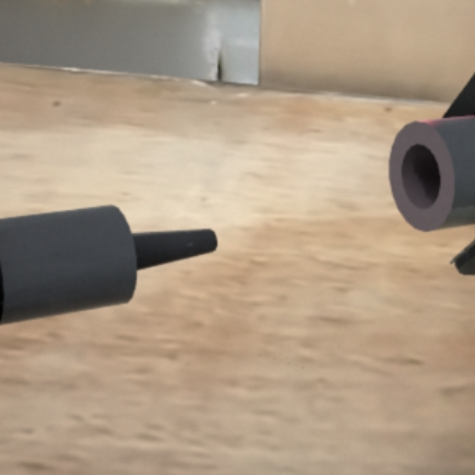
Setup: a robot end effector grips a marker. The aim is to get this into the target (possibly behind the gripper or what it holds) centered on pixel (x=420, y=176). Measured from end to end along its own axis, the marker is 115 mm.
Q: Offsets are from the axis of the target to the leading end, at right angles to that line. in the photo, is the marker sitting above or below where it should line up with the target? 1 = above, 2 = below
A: 2
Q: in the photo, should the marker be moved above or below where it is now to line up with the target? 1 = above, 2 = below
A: 1
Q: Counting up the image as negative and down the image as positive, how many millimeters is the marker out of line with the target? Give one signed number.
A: +5 mm
